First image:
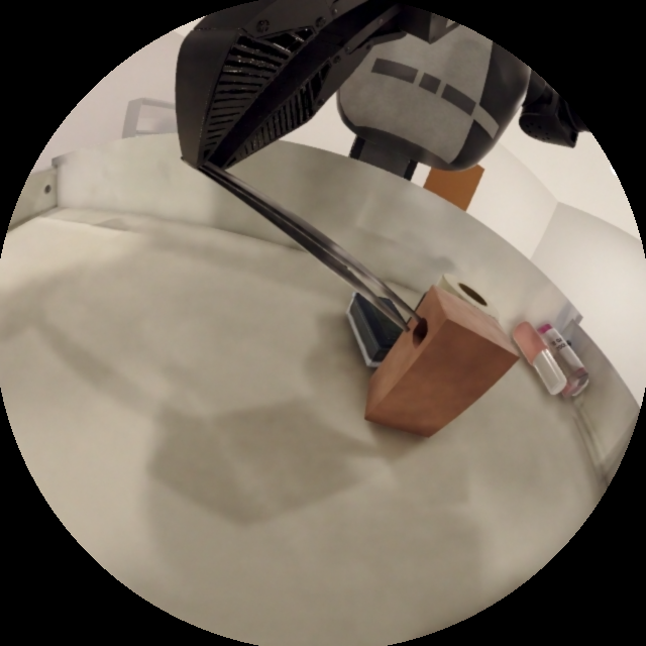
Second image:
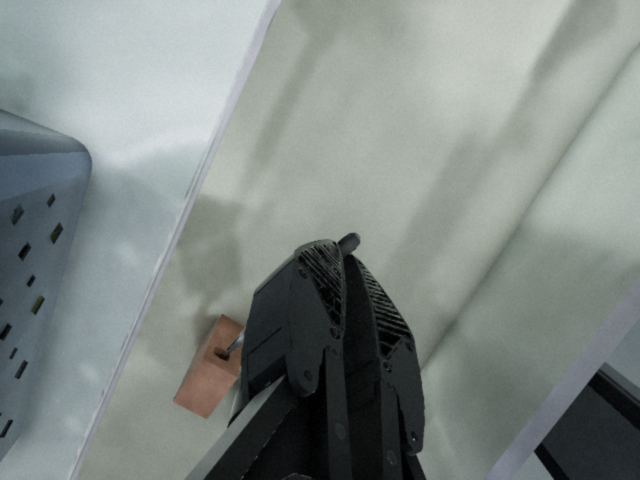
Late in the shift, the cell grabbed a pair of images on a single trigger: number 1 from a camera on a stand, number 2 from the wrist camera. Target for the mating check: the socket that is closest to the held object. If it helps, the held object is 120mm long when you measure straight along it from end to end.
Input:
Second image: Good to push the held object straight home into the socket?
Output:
Not yet. Swing the held object's back end 9.4 deg left and 14.9 deg away from the camera, pivoting on its leading end. Shift the held object 0.0016 m left. Then slide it straight in.
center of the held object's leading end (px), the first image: (414, 325)
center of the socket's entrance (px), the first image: (419, 332)
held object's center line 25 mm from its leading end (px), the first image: (361, 278)
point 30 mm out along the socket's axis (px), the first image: (341, 299)
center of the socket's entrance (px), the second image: (221, 353)
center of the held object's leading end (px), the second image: (225, 352)
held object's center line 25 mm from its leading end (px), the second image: (248, 332)
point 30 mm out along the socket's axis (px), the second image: (247, 318)
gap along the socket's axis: 0.0025 m
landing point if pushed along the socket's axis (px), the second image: (223, 355)
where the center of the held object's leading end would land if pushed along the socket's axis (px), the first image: (420, 328)
